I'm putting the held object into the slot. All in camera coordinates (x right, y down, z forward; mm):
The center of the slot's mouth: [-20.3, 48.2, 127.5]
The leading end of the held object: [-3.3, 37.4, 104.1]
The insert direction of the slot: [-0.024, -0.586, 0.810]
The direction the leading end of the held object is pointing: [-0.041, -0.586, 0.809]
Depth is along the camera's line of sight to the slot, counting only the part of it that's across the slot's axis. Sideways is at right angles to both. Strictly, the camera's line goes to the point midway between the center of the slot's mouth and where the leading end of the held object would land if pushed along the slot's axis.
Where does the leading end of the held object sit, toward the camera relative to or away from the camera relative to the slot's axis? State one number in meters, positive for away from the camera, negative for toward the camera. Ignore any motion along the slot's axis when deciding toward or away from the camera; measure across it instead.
-0.0240
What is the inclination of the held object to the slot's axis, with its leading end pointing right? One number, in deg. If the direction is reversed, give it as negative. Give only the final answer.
-1
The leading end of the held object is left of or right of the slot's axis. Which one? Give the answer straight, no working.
right
